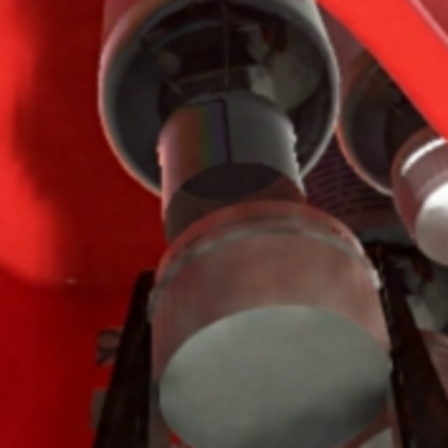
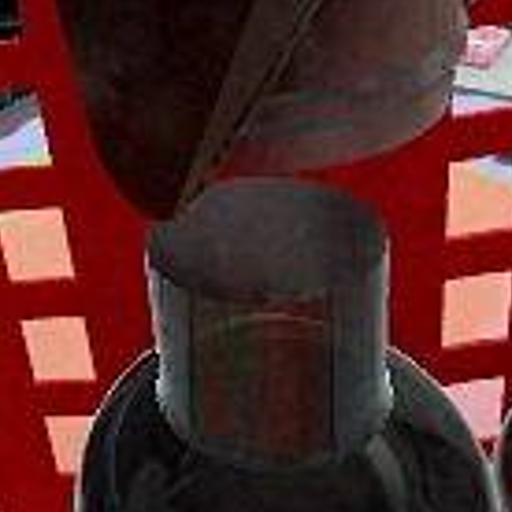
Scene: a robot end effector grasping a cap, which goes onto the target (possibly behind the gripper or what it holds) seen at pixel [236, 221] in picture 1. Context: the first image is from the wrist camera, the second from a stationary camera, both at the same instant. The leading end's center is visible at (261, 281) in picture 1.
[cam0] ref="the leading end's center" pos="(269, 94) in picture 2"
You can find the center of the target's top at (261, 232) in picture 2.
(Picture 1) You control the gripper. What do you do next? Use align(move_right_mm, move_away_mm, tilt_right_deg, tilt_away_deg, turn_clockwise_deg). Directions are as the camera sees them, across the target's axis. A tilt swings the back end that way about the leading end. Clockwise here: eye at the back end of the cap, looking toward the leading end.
align(-2.3, 0.5, 1, 0, 0)
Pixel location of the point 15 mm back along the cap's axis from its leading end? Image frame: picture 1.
(274, 380)
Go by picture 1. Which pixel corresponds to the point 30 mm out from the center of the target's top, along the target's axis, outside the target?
(258, 407)
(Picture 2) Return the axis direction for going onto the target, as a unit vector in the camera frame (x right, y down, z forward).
[0.15, 0.88, 0.45]
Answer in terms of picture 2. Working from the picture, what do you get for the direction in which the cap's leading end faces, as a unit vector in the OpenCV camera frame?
[0.16, 0.88, 0.45]
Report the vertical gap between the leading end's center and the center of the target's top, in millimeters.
12 mm
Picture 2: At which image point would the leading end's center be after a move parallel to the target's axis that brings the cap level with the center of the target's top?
(275, 219)
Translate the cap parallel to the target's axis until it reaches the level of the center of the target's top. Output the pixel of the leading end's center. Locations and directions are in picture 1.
(252, 216)
